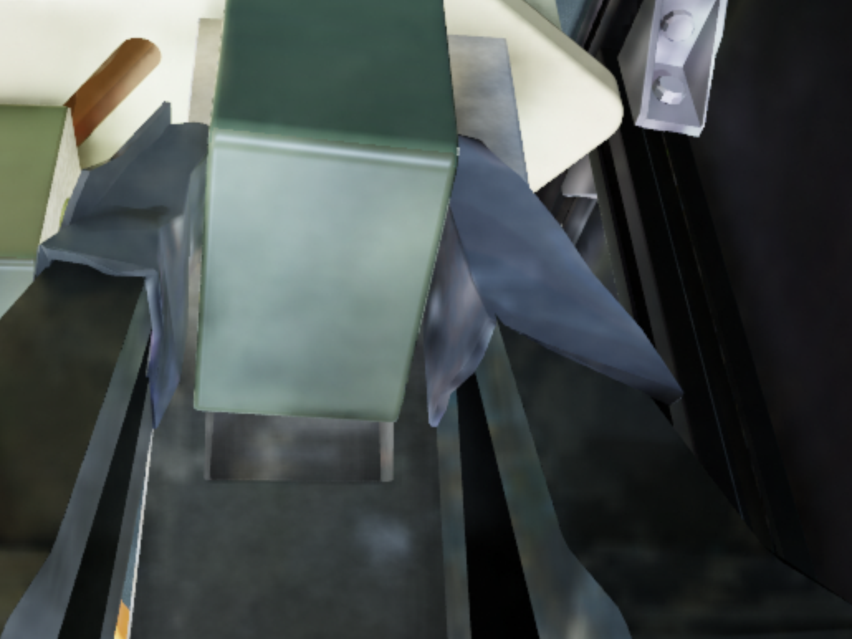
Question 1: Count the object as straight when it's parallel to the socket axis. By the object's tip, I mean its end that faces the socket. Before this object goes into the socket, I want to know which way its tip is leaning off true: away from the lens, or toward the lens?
Toward the lens
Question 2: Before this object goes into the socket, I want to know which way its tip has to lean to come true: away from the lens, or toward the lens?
Away from the lens
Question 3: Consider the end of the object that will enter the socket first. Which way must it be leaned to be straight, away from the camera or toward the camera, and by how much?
Away from the camera, 4°
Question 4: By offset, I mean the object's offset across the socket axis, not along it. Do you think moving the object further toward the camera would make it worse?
Yes
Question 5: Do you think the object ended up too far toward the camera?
Yes
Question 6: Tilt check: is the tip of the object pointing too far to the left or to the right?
left
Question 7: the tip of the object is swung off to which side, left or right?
left
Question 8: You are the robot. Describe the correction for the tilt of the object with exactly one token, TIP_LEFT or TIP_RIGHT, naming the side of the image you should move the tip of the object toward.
TIP_RIGHT
